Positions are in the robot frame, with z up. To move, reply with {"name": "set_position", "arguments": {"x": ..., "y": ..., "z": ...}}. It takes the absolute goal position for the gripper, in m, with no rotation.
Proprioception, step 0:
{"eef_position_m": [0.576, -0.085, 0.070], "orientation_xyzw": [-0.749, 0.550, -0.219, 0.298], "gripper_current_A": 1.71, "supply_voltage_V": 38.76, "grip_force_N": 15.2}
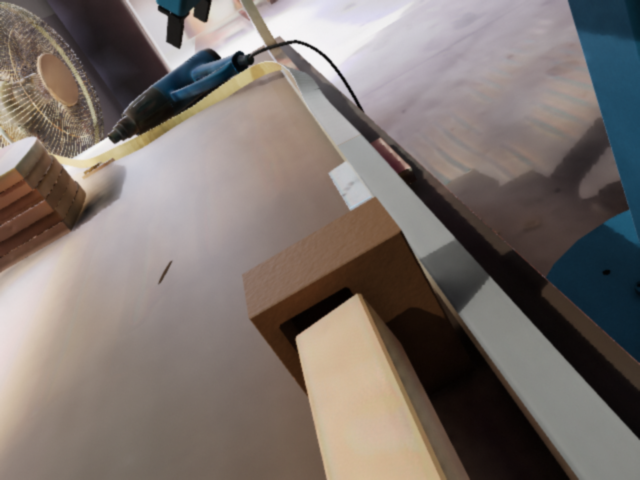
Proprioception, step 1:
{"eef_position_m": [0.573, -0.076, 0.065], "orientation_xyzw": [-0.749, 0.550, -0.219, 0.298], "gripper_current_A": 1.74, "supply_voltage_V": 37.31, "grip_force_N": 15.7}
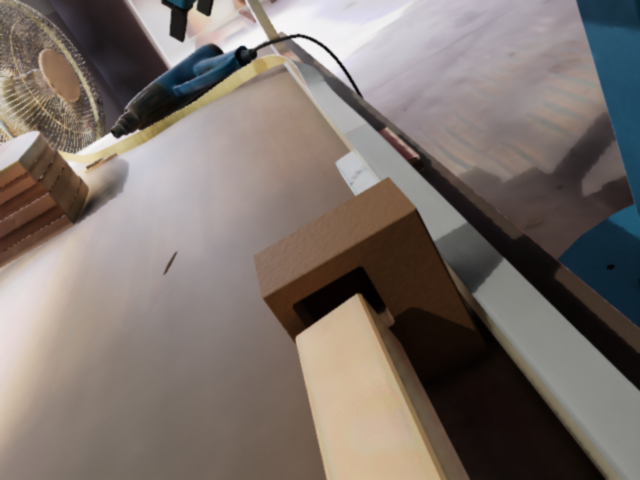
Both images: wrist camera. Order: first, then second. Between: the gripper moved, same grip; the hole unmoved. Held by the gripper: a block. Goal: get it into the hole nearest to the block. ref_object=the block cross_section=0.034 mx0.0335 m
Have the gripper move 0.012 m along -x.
{"name": "set_position", "arguments": {"x": 0.561, "y": -0.076, "z": 0.065}}
